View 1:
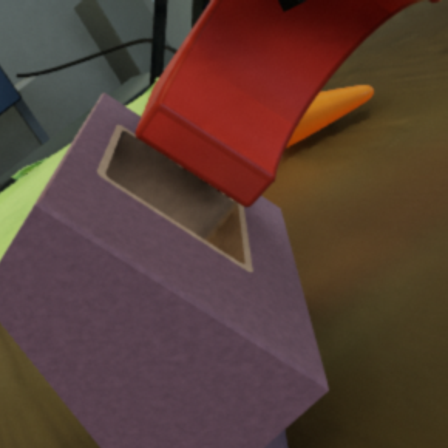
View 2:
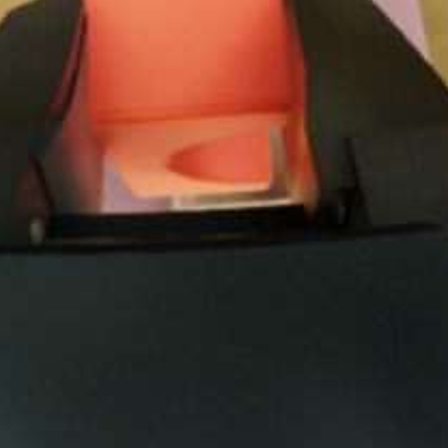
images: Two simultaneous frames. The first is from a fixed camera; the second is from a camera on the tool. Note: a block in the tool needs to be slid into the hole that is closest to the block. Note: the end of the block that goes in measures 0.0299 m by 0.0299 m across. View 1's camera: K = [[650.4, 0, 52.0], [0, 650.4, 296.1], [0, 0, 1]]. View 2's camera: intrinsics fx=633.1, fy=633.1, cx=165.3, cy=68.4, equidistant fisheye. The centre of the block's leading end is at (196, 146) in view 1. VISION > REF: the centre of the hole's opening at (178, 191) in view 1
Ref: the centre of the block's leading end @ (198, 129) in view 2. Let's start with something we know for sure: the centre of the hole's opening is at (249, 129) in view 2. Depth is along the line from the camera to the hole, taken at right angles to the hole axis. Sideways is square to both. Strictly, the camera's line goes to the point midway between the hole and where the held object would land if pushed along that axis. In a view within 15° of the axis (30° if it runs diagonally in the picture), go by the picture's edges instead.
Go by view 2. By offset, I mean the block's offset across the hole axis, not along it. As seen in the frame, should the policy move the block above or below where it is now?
Above

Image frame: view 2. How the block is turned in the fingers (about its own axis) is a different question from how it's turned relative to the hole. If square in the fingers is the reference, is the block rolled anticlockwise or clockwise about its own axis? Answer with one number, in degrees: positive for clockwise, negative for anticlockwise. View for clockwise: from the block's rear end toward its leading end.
0

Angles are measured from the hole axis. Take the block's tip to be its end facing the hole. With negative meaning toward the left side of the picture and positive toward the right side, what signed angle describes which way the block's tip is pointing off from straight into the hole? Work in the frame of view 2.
-9°

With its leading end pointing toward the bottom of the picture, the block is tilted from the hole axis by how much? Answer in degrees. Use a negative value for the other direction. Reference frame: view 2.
0

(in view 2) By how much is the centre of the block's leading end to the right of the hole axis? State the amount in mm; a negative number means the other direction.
-10.5

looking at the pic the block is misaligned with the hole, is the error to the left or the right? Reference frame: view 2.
to the left
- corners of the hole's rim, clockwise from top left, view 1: (122, 129), (238, 204), (245, 266), (104, 175)
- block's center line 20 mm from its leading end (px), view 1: (253, 73)
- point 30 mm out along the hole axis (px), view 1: (268, 73)
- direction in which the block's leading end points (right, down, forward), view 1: [-0.45, 0.62, 0.64]
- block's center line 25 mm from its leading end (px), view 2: (191, 93)
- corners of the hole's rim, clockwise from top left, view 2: (176, 70), (314, 53), (329, 194), (180, 207)
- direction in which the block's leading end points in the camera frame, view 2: [0.10, 0.36, 0.93]
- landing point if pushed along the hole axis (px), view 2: (205, 138)
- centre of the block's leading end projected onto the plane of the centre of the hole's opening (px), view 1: (176, 173)

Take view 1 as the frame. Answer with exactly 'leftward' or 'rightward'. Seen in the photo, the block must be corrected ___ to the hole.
rightward

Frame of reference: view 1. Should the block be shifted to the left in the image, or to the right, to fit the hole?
It should be shifted to the right.
